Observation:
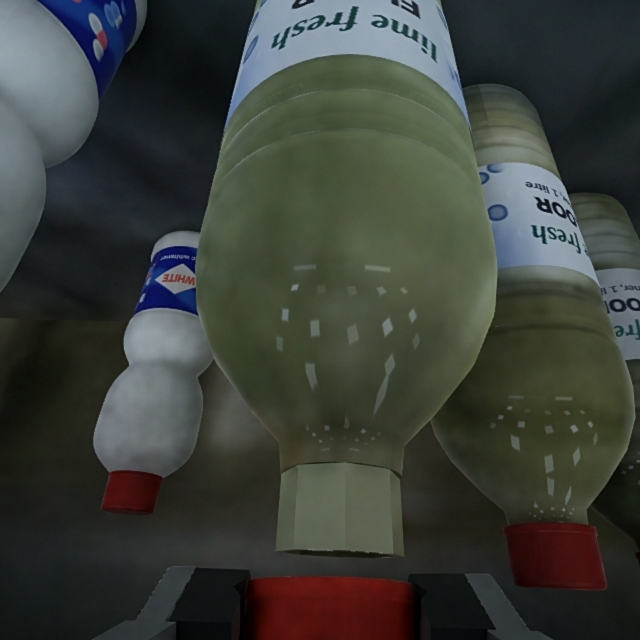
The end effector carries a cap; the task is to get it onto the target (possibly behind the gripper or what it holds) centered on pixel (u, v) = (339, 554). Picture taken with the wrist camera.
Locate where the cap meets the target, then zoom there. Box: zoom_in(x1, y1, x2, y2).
zoom_in(160, 360, 440, 640)
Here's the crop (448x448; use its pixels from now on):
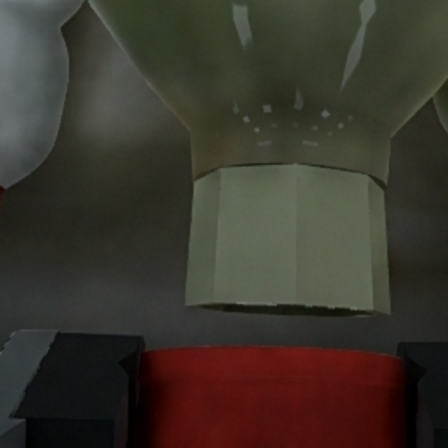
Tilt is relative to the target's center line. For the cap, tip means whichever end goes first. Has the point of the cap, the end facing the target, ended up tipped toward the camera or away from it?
Away from it
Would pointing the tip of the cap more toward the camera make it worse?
No
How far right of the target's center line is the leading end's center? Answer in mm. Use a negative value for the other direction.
-1.8
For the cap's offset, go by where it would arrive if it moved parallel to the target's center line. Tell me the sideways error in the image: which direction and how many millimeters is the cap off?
Left, 1.8 mm
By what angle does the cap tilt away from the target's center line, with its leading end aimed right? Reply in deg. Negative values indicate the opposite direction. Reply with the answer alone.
-1
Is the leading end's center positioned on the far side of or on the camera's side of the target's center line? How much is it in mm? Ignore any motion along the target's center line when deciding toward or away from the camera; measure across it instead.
Unclear from this view: somewhere between 10.0 mm to the camera's side and 4.0 mm to the far side. A closer look or another angle would help.
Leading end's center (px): [270, 358]
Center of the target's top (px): [286, 311]
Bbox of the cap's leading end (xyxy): [137, 345, 404, 367]
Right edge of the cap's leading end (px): [403, 360]
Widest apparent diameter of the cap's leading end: 267 px
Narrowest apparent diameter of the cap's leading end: 21 px
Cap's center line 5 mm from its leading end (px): [270, 409]
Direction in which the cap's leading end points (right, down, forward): [0.02, -0.82, 0.58]
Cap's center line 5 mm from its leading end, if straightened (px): [269, 409]
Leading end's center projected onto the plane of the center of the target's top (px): [271, 309]
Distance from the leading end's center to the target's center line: 3.1 mm
